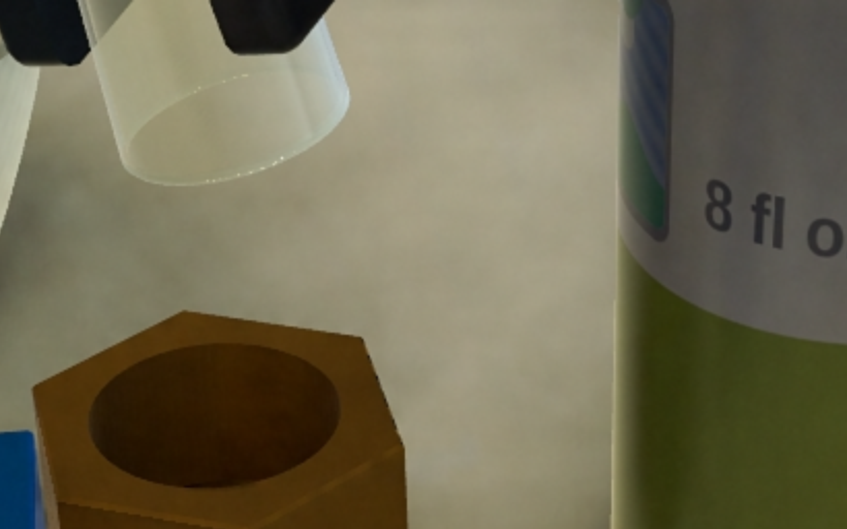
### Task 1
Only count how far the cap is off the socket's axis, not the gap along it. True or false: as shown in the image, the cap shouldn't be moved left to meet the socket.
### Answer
False

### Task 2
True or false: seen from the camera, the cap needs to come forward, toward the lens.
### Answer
True

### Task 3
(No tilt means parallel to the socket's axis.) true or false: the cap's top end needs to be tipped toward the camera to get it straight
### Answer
true

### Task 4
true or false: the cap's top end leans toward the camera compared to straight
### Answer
false

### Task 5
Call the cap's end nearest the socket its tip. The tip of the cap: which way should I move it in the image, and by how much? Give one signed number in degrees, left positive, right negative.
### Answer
11.7°
